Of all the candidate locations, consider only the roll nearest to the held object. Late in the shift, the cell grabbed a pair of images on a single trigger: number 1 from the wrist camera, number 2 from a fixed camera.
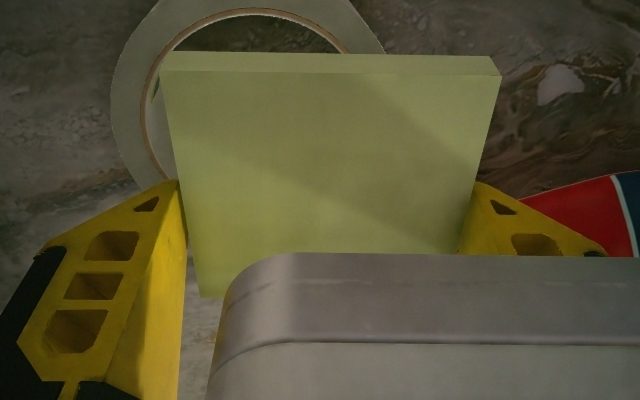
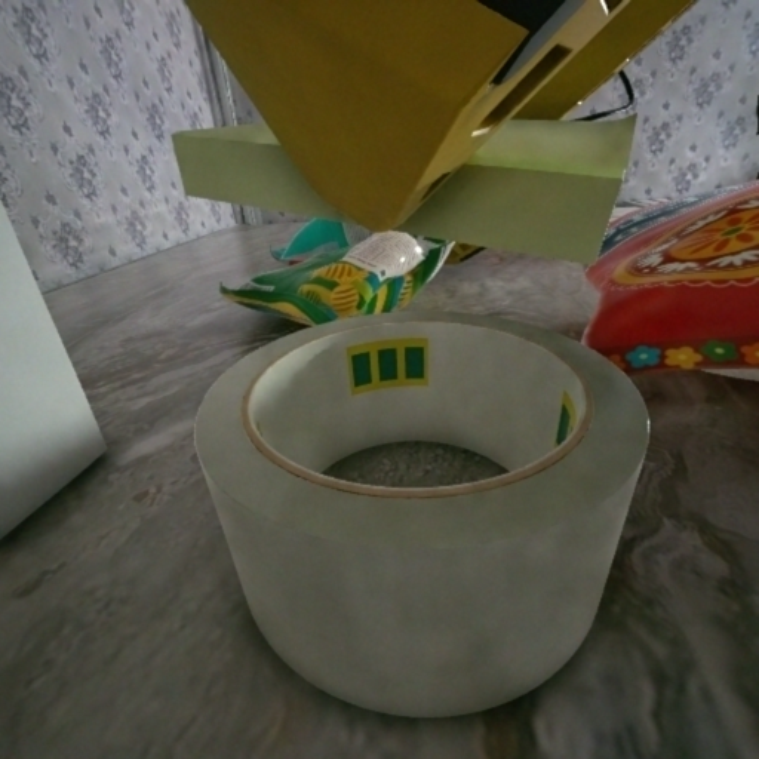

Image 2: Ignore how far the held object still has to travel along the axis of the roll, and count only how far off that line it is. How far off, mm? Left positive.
-6 mm

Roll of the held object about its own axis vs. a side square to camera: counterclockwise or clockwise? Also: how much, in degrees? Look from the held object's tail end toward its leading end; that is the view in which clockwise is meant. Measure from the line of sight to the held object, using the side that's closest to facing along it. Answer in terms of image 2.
clockwise, 20°

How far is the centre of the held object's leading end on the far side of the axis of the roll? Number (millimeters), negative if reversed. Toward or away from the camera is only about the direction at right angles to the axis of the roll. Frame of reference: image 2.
18

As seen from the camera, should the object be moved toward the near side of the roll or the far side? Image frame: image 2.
near

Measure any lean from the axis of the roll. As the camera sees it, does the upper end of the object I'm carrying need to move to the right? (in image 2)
No

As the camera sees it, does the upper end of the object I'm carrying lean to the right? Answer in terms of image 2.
Yes

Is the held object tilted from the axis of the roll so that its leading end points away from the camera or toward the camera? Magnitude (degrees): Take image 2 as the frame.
away, 8°

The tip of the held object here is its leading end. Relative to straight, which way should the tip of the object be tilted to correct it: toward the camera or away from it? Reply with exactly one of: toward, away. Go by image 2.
toward
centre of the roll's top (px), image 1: (259, 127)
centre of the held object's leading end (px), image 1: (325, 179)
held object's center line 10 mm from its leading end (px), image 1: (326, 202)
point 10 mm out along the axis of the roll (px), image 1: (259, 139)
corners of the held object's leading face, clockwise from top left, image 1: (168, 50), (489, 55), (437, 271), (206, 269)
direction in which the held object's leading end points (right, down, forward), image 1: [-0.01, -0.63, 0.77]
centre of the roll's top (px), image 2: (410, 377)
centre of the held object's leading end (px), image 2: (432, 183)
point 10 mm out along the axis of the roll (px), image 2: (409, 339)
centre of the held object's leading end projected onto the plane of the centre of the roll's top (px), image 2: (432, 347)
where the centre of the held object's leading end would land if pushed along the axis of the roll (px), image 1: (312, 121)
